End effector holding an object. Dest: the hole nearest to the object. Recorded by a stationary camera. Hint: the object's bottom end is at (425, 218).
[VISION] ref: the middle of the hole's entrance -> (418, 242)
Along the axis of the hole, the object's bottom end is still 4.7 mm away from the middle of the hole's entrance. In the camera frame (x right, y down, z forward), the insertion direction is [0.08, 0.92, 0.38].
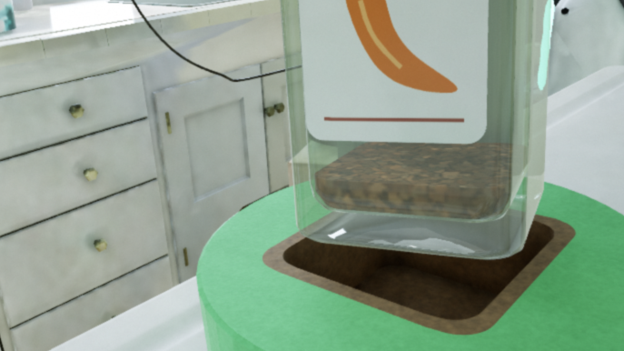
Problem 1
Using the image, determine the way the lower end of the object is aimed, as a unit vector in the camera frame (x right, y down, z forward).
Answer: [0.07, 0.96, 0.27]
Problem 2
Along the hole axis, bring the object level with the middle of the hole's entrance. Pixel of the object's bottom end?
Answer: (425, 239)
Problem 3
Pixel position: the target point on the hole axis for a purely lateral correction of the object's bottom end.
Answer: (418, 221)
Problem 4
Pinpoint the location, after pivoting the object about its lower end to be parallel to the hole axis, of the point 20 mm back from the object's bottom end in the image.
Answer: (425, 122)
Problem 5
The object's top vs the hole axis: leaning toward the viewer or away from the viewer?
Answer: away
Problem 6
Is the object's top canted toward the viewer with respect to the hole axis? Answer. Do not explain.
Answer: no
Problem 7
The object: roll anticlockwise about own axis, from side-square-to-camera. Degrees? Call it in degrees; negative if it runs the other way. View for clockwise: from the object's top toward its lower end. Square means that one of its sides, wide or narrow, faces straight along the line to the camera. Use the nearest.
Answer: -15
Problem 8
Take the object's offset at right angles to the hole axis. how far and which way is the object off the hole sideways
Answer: 1.4 mm right
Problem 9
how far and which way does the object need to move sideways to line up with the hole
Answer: 1.4 mm left
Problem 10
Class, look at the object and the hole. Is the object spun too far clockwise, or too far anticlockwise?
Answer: anticlockwise
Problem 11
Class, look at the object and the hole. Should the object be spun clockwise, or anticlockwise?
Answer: clockwise
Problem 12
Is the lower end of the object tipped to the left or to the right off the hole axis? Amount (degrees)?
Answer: 1° right
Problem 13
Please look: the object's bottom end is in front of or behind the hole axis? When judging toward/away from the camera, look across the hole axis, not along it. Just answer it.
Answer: behind
